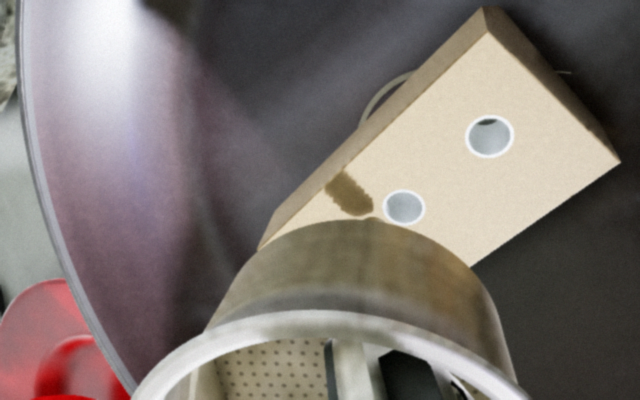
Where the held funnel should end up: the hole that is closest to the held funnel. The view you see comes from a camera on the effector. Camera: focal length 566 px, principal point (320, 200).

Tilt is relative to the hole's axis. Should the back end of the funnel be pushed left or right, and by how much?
Left, 2°
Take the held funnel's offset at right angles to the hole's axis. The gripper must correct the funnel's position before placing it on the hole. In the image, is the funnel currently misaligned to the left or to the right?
To the left
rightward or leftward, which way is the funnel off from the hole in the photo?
leftward
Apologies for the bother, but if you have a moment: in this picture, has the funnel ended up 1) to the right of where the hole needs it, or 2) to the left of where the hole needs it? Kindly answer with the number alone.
2
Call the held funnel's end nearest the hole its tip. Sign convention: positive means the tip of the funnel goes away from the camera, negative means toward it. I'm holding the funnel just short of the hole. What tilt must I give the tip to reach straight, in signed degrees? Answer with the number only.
-10
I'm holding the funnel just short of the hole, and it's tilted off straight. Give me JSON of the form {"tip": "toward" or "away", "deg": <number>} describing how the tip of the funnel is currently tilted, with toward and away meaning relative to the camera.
{"tip": "away", "deg": 10}
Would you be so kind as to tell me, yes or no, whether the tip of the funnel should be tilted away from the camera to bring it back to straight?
No
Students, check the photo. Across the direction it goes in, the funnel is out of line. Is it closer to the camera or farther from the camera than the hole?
Farther
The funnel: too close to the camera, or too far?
Too far
